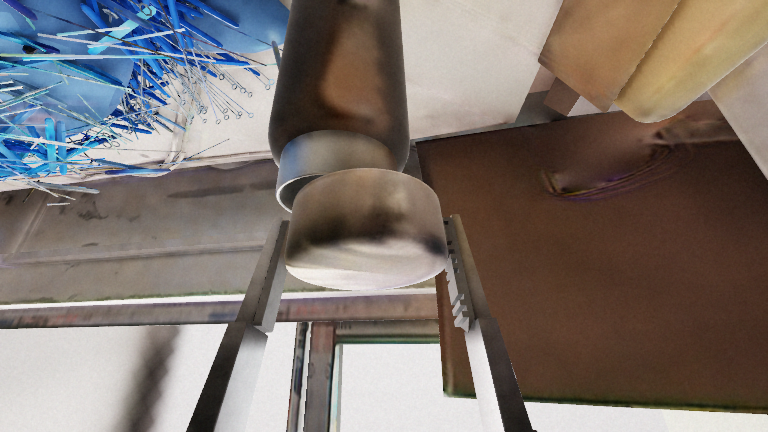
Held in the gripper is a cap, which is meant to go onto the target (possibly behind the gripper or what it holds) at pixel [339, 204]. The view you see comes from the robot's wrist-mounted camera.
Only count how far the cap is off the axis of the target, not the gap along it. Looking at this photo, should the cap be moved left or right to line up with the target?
It should be moved left.

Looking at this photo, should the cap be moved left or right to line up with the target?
It should be moved left.

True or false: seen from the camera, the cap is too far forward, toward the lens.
True

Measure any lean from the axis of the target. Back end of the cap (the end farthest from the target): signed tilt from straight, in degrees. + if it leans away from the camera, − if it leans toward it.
-8°
